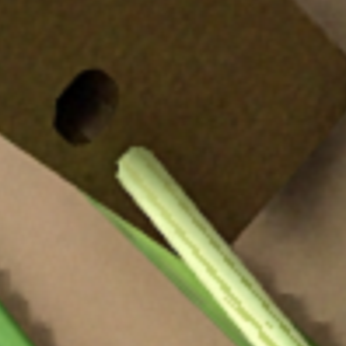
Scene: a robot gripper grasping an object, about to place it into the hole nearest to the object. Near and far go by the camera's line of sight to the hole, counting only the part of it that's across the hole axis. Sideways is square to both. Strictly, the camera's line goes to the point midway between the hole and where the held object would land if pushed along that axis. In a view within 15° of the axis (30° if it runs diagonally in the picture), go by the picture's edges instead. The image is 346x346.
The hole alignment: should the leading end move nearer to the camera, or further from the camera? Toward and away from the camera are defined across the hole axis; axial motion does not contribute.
nearer
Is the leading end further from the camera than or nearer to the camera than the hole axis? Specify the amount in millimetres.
9 mm further
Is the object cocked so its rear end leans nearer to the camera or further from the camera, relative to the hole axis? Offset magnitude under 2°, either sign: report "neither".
nearer
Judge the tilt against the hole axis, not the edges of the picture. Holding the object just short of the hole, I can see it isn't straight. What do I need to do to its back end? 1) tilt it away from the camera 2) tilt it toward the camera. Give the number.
1
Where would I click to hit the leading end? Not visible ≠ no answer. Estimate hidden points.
(132, 162)
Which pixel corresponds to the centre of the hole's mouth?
(86, 107)
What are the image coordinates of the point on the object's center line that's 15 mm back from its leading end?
(192, 236)
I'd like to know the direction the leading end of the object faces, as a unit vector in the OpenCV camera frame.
[-0.49, -0.60, 0.63]
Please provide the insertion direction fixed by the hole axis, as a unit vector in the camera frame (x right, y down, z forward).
[-0.62, -0.62, 0.48]
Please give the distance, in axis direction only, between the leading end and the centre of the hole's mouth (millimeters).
1
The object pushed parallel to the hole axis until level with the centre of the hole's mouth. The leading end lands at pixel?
(126, 157)
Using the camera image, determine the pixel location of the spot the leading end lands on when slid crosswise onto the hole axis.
(92, 112)
